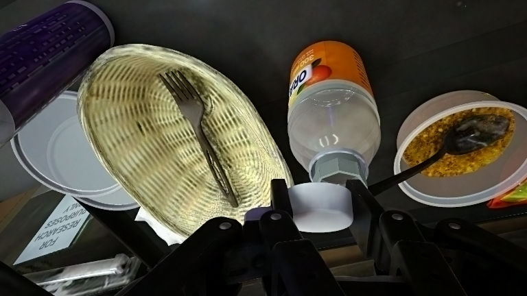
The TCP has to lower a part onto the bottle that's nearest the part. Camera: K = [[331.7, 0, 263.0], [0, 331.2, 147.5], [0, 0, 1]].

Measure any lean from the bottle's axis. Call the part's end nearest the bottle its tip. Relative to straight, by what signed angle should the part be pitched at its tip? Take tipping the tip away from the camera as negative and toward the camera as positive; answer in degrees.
-21°

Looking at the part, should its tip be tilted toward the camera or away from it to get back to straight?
away

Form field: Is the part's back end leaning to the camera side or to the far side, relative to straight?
The back end leans 21° to the far side.

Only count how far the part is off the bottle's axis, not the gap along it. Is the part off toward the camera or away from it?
toward

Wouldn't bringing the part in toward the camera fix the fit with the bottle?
No

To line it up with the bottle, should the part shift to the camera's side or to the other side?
the other side

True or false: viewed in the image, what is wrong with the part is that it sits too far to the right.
False

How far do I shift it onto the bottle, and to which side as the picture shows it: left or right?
12 mm to the right

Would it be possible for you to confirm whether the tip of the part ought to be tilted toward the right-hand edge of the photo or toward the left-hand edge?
It ought to be tilted toward the left-hand edge.

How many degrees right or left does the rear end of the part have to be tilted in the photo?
3° right.
